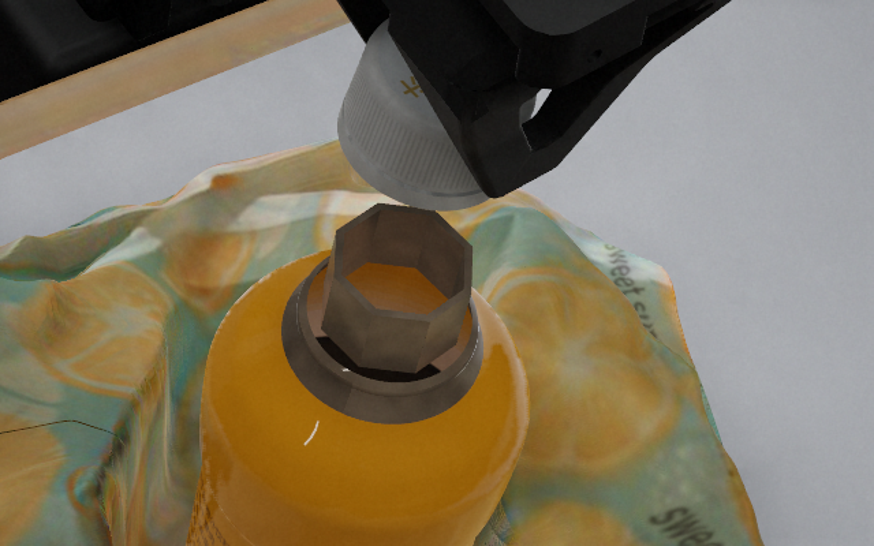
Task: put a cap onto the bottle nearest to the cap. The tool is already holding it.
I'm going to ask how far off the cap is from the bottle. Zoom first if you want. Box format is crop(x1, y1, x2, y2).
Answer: crop(130, 0, 580, 450)
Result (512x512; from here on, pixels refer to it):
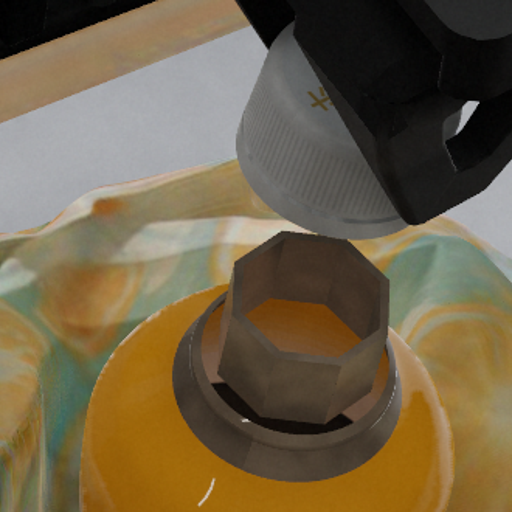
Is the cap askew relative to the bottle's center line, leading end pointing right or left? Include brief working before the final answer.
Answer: Leading end at x=335, y=162
10 mm back along its center line: x=352, y=118
If it were straight, that would be at x=346, y=121
The difference has a component of 5.0 px right
At about 6.72 px/mm, that's 5.0 / 6.72 = 0.7 mm
Its tail end leans asin(0.7 / 10) = 4° that way, so its leading end points left
Final answer: left
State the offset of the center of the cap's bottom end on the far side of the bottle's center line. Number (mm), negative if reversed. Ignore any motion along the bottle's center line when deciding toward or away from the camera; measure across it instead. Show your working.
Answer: Leading end at x=335, y=162, bottle at x=311, y=297
Gap along the axis ≈ 16.0 mm
Pushed straight on, it lands at x=318, y=224
Its miss has a component of 71.7 px farther from the camera
Scale that way ≈ 5.2 px/mm
Offset = 71.7 / 5.2 = 13.8 mm
Final answer: 13.8
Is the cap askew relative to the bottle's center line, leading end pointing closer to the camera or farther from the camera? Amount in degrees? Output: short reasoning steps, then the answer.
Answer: Leading end at x=335, y=162
10 mm back along its center line: x=352, y=118
If it were straight, that would be at x=346, y=121
The difference has a component of 5.1 px farther from the camera
At about 5.19 px/mm, that's 5.1 / 5.19 = 1.0 mm
Its tail end leans asin(1.0 / 10) = 6° that way, so its leading end points closer to the camera
Final answer: closer, 6 deg
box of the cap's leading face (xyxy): [235, 85, 434, 241]
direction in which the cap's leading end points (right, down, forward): [-0.25, 0.63, 0.74]
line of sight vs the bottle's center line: 37 deg
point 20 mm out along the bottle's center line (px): x=332, y=219
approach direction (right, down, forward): [-0.16, 0.57, 0.80]
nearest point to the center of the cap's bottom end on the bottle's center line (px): x=328, y=235
